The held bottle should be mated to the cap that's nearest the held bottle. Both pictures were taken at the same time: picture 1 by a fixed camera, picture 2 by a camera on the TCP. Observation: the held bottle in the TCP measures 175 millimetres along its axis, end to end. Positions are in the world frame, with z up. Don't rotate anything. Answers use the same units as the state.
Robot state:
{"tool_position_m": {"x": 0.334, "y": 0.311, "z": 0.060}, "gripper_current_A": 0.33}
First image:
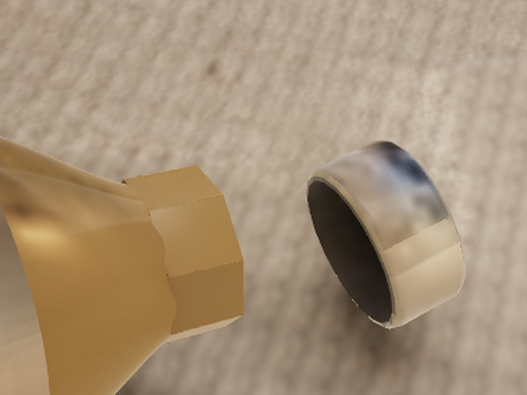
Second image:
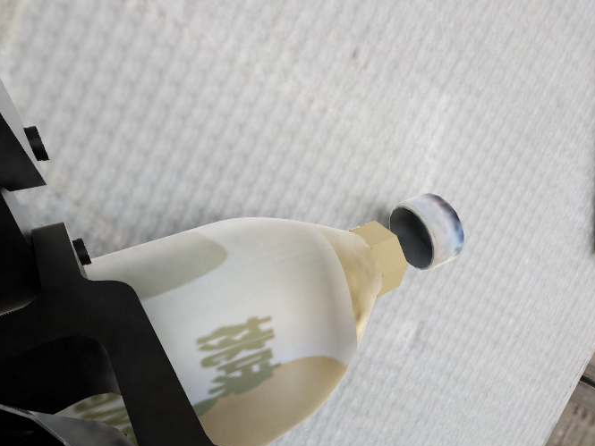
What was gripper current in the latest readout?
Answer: 0.33 A
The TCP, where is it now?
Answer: {"x": 0.334, "y": 0.311, "z": 0.060}
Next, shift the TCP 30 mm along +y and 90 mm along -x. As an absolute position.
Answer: {"x": 0.244, "y": 0.341, "z": 0.060}
